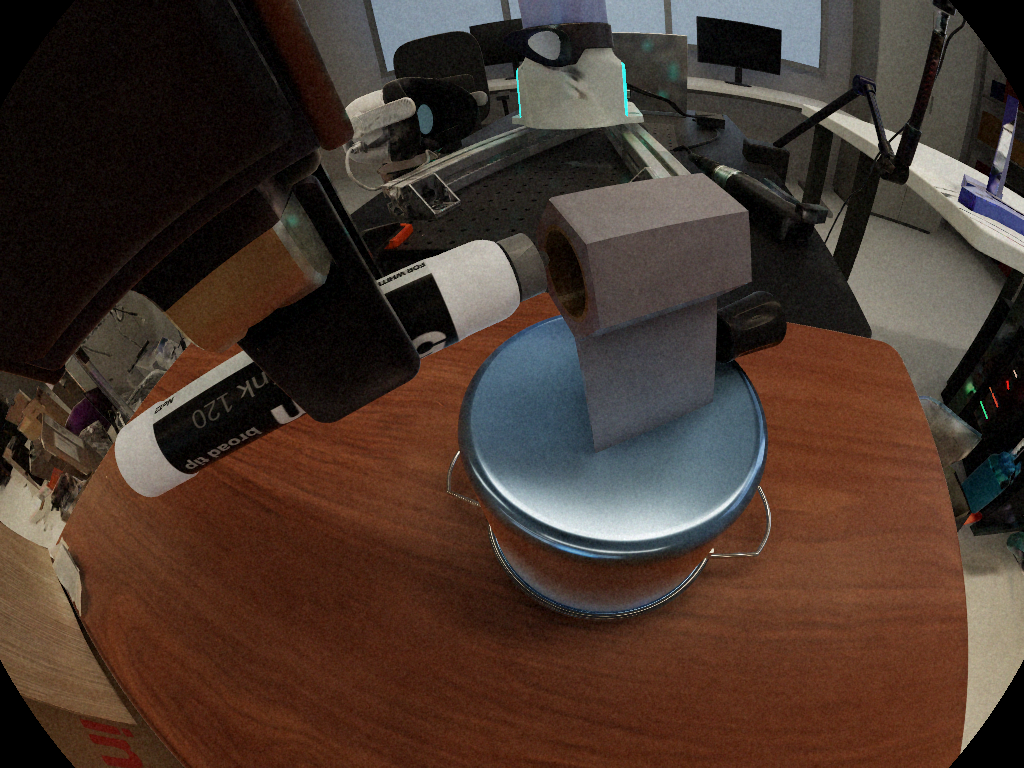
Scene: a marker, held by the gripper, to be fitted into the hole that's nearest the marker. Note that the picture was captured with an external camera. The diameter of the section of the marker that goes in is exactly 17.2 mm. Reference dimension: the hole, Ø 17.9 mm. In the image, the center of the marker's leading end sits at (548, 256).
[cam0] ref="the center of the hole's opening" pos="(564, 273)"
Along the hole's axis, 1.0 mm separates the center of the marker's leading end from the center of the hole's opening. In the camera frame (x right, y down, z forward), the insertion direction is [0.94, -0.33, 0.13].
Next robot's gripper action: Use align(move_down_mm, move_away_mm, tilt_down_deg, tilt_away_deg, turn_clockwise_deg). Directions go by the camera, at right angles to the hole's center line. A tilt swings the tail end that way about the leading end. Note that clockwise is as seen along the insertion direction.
align(4.2, -3.7, -6, 3, 0)

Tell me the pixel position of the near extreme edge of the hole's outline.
(581, 270)

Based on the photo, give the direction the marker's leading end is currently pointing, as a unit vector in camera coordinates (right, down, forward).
[0.89, -0.42, 0.15]

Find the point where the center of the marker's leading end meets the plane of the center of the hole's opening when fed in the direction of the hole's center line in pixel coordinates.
(552, 255)

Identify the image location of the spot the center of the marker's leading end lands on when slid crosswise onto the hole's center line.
(559, 275)

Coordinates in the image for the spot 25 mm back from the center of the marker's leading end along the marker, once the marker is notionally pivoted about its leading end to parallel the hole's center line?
(428, 292)
